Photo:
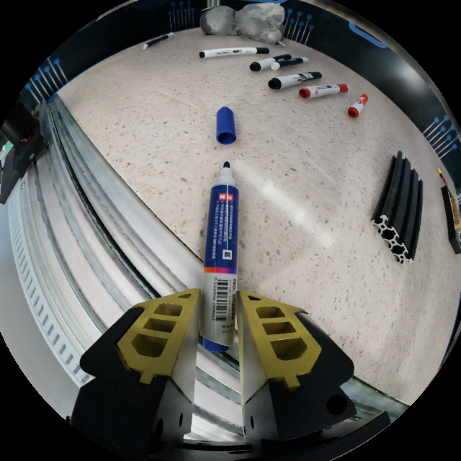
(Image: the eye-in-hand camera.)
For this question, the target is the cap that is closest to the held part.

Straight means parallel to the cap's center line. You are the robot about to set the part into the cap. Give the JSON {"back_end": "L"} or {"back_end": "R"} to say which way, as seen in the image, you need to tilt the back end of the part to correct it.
{"back_end": "R"}
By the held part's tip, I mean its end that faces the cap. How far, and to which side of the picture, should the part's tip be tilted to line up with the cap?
6° to the left
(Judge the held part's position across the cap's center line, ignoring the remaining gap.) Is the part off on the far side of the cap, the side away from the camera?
Yes
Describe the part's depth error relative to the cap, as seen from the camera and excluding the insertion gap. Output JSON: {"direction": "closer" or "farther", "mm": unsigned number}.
{"direction": "farther", "mm": 2}
